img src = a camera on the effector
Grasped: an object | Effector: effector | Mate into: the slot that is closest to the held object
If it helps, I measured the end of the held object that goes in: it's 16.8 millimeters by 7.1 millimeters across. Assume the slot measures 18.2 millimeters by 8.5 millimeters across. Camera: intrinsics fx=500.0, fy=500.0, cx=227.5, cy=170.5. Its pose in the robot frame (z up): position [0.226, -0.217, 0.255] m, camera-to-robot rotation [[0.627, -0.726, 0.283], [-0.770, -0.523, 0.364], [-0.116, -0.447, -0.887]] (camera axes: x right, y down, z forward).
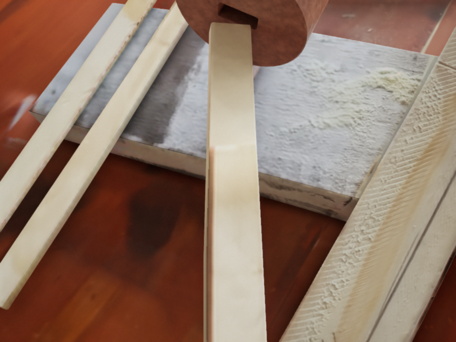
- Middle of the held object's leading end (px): (229, 27)
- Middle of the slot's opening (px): (237, 16)
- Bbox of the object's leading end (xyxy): [208, 20, 251, 34]
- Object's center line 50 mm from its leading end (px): (231, 133)
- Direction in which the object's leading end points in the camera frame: [-0.01, -0.90, 0.44]
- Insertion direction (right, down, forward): [0.43, -0.83, 0.36]
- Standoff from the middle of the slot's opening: 7 mm
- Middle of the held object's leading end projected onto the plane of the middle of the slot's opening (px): (236, 15)
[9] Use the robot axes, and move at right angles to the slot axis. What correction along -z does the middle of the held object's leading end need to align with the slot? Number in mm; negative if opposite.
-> 0
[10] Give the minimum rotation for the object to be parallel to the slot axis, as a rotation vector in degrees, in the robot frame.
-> [0, 1, -27]
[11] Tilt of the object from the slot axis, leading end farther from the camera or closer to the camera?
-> Farther
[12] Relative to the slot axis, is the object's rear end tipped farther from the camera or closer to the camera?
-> Closer
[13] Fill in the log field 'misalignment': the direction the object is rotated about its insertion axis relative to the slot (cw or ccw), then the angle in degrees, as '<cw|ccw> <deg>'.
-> cw 5.6
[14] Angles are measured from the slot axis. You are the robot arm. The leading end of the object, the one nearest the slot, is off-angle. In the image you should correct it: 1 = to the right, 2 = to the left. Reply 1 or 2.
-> 1
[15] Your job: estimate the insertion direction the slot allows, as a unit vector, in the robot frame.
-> [0.97, 0.23, 0.00]
